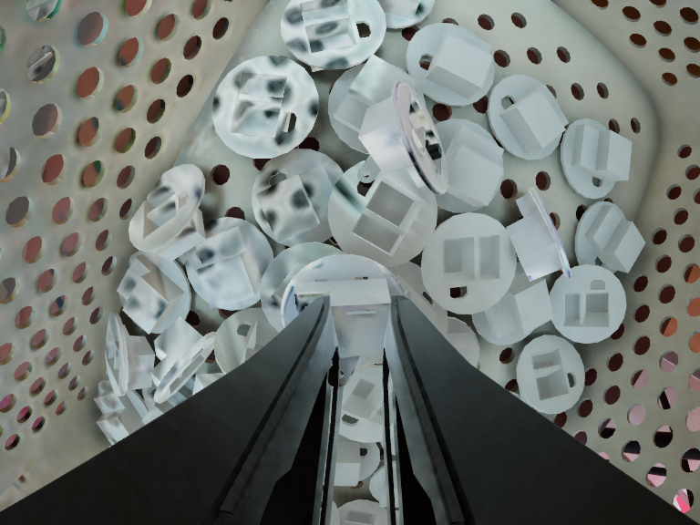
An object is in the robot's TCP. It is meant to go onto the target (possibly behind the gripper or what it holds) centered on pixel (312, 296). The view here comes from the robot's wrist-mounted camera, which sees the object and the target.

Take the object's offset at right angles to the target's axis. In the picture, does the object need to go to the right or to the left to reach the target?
It needs to go to the left.

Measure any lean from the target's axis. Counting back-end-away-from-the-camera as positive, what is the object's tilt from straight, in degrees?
10 degrees

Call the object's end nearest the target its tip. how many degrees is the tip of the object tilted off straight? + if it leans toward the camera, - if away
+10°
